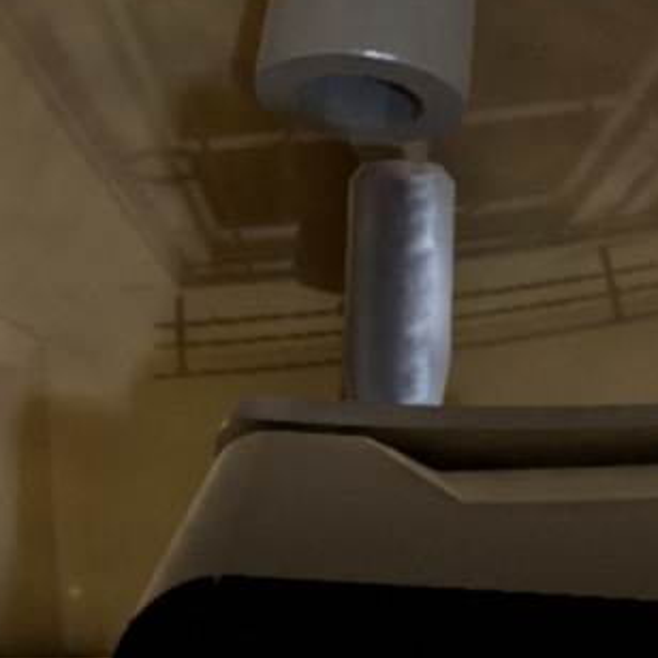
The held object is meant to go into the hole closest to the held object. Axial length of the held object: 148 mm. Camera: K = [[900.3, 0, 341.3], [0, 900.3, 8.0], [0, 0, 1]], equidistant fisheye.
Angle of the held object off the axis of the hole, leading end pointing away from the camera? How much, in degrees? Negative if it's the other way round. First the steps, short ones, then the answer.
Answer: If it were straight, the held object would be seen about 70° from end-on
It's seen about 83° from end-on
Its back end leans 83 - 70 = 13° away from the camera, so its leading end points toward the camera
Final answer: -13
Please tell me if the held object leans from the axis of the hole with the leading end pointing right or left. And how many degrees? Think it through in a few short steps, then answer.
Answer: Leading end at (402, 165)
30 mm back along its center line: (398, 351)
If it were straight, that would be at (382, 348)
The difference has a component of 18.0 px right
At about 6.47 px/mm, that's 18.0 / 6.47 = 2.8 mm
Its back end leans asin(2.8 / 30) = 5° that way, so its leading end points left
Final answer: left, 5 degrees
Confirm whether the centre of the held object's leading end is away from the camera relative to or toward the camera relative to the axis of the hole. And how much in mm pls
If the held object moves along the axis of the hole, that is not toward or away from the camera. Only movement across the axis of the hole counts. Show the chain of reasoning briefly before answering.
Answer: Leading end at (402, 165), hole at (359, 103)
Gap along the axis ≈ 8.7 mm
Pushed straight in, it lands at (407, 116)
Its miss has a component of 8.4 px away from the camera
Scale that way ≈ 2.45 px/mm
Offset = 8.4 / 2.45 = 3.4 mm
Final answer: away, 3.4 mm
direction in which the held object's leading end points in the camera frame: [0.03, -0.95, 0.30]
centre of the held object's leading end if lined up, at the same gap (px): (353, 152)
